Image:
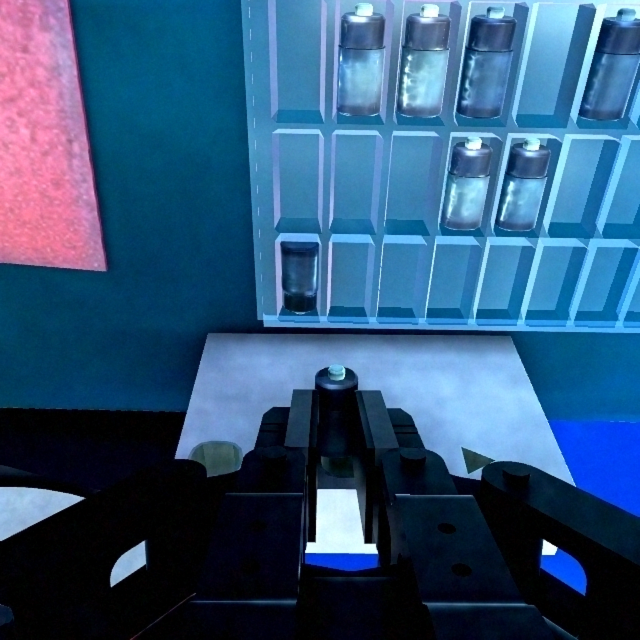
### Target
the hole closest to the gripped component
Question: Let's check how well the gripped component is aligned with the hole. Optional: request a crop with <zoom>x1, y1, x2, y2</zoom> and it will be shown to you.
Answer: <zoom>260, 340, 420, 500</zoom>
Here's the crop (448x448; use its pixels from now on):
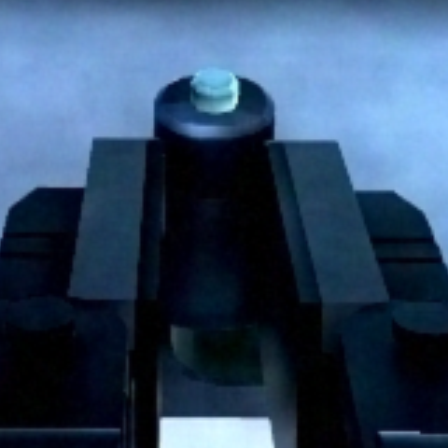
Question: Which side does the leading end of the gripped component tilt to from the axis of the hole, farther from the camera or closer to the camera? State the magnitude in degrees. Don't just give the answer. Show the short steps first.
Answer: Leading end at (209, 299)
20 mm back along its center line: (213, 135)
If it were straight, that would be at (214, 149)
The difference has a component of 14.5 px farther from the camera
At about 7.14 px/mm, that's 14.5 / 7.14 = 2.0 mm
Its tail end leans asin(2.0 / 20) = 6° that way, so its leading end points closer to the camera
Answer: 6° closer
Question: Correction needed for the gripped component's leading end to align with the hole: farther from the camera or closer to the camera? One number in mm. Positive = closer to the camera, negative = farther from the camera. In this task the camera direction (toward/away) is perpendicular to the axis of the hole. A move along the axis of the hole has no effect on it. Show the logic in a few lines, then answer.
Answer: Leading end at (209, 299), hole at (238, 333)
Gap along the axis ≈ 3.1 mm
Pushed straight in, it lands at (209, 320)
Its miss has a component of 12.0 px farther from the camera
Scale that way ≈ 7.54 px/mm
Offset = 12.0 / 7.54 = 1.6 mm
Answer: 1.6
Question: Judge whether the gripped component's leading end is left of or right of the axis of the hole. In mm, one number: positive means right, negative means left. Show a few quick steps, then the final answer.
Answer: Leading end at (209, 299), hole at (238, 333)
Gap along the axis ≈ 3.1 mm
Pushed straight in, it lands at (209, 320)
Its miss has a component of 29.9 px left
Scale that way ≈ 9.94 px/mm
Offset = 29.9 / 9.94 = 3.0 mm
Answer: -3.0
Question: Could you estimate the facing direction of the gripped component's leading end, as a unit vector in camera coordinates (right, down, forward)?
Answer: [-0.01, 0.87, 0.49]
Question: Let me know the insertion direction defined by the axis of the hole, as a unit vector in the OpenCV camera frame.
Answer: [-0.01, 0.82, 0.57]
